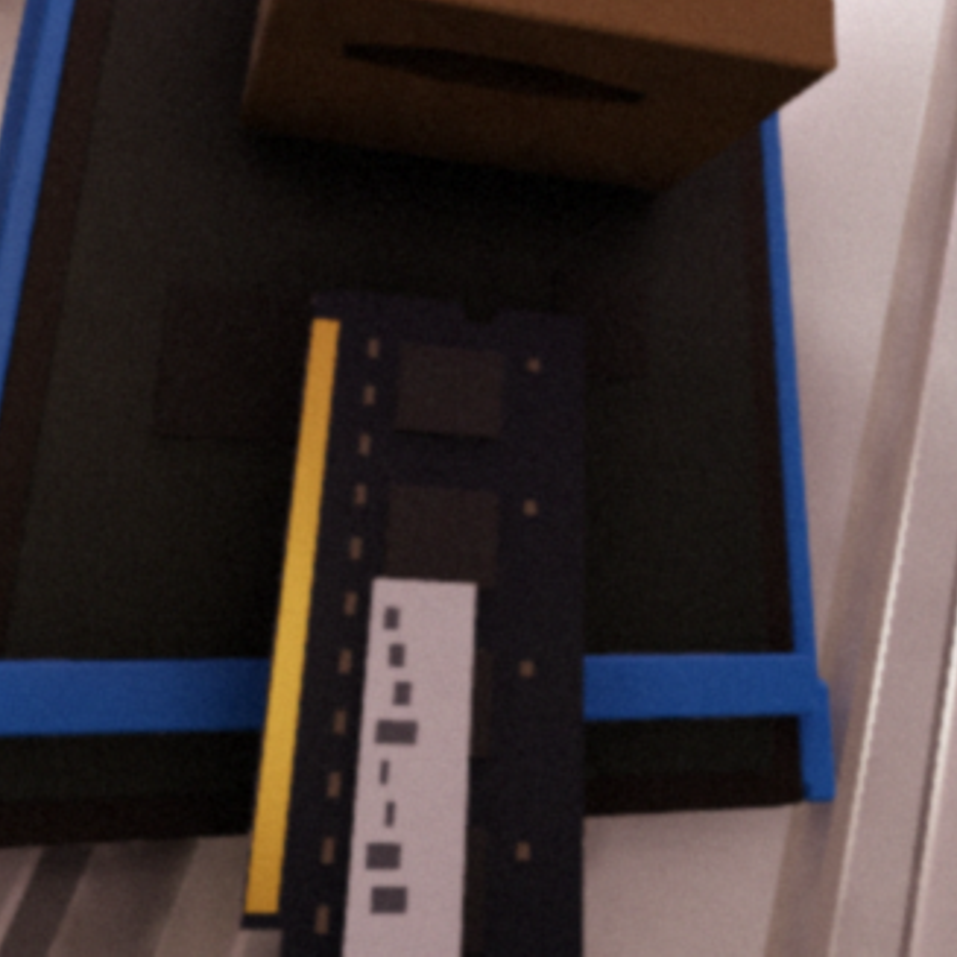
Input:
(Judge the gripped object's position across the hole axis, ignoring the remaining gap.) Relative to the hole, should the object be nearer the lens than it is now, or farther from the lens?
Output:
Nearer
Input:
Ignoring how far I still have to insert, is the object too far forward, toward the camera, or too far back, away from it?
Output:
It's too far back.
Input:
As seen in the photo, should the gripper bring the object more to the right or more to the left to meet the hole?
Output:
It should bring it more to the right.
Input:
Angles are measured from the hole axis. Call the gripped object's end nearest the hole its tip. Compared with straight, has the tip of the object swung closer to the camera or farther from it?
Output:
farther
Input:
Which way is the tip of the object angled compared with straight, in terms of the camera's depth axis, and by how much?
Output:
Away from the camera, 6°
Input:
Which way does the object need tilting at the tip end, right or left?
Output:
Right
